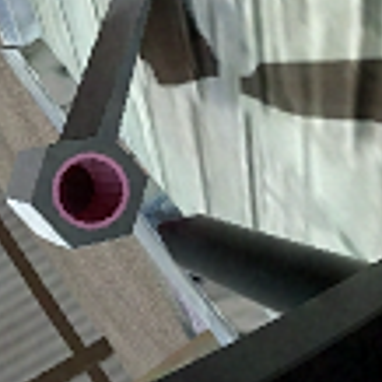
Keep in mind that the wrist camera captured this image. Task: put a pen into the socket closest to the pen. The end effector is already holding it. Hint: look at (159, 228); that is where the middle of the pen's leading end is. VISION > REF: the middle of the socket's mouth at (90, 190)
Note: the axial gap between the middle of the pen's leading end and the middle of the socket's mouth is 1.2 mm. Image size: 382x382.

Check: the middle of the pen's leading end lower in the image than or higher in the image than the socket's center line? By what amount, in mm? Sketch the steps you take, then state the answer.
Leading end at (159, 228), socket at (90, 190)
Gap along the axis ≈ 1.2 mm
Pushed straight in, it lands at (157, 227)
Its miss has a component of 37.0 px down in the image
Scale that way ≈ 7.03 px/mm
Offset = 37.0 / 7.03 = 5.3 mm
Answer: Lower, 5.3 mm

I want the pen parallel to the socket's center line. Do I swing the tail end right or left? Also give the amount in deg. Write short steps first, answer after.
Leading end at (159, 228)
30 mm back along its center line: (254, 264)
If it were straight, that would be at (237, 241)
The difference has a component of 17.5 px right
At about 8.64 px/mm, that's 17.5 / 8.64 = 2.0 mm
Its tail end leans asin(2.0 / 30) = 4° that way, so its leading end points left
Answer: Left, 4 degrees

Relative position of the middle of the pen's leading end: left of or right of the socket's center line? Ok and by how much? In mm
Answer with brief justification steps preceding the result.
Leading end at (159, 228), socket at (90, 190)
Gap along the axis ≈ 1.2 mm
Pushed straight in, it lands at (157, 227)
Its miss has a component of 66.5 px right
Scale that way ≈ 6.98 px/mm
Offset = 66.5 / 6.98 = 9.5 mm
Answer: Right, 9.5 mm

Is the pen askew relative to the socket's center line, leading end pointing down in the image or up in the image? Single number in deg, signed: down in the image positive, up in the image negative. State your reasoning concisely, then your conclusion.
Leading end at (159, 228)
30 mm back along its center line: (254, 264)
If it were straight, that would be at (237, 241)
The difference has a component of 24.0 px down in the image
At about 9.01 px/mm, that's 24.0 / 9.01 = 2.7 mm
Its tail end leans asin(2.7 / 30) = 5° that way, so its leading end points up in the image
Answer: -5

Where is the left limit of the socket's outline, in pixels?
(57, 190)

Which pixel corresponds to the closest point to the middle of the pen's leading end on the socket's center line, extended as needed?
(92, 190)
